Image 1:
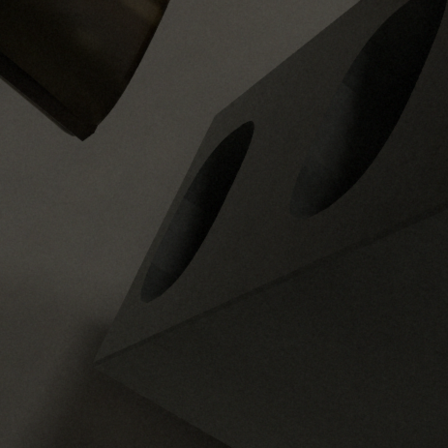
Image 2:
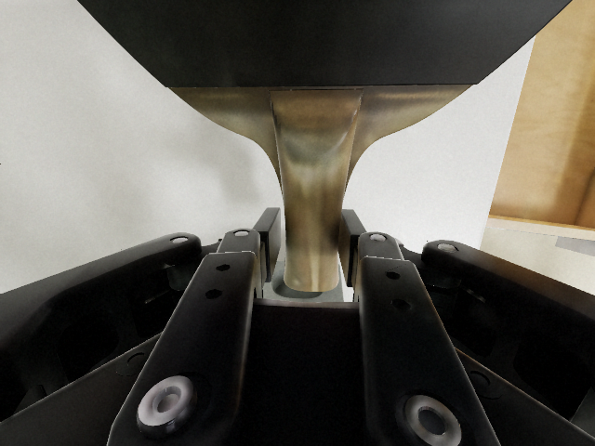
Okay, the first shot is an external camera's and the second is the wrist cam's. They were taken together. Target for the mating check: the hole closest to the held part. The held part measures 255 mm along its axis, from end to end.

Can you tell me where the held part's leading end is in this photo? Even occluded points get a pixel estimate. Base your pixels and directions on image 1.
(130, 58)

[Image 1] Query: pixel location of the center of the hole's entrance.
(196, 211)

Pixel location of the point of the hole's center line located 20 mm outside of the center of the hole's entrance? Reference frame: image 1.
(102, 150)

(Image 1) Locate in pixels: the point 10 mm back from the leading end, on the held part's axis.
(78, 21)

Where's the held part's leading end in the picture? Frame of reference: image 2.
(310, 277)

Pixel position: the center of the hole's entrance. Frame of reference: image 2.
(298, 282)

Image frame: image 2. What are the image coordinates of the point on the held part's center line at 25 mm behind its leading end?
(311, 249)

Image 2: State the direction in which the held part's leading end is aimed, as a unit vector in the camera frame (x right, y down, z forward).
[0.02, 0.75, 0.66]

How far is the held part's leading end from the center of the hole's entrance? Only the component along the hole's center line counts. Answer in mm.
26 mm

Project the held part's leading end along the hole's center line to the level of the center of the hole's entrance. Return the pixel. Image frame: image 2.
(309, 303)

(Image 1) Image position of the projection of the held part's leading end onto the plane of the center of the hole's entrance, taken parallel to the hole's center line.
(256, 145)

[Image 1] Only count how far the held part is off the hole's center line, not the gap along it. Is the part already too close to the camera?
Yes

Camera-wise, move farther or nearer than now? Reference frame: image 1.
Farther

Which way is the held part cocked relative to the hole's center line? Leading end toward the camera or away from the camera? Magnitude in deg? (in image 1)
away, 4°

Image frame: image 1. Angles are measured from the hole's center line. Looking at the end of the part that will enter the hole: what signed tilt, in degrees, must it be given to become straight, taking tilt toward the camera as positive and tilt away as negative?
4°

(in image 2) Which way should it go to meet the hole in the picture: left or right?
Left

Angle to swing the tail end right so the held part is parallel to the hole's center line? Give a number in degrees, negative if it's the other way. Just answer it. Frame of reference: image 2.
1

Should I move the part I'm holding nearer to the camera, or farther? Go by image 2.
I should move it farther.

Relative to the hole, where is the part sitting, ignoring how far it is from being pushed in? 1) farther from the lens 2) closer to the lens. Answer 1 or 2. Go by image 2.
2
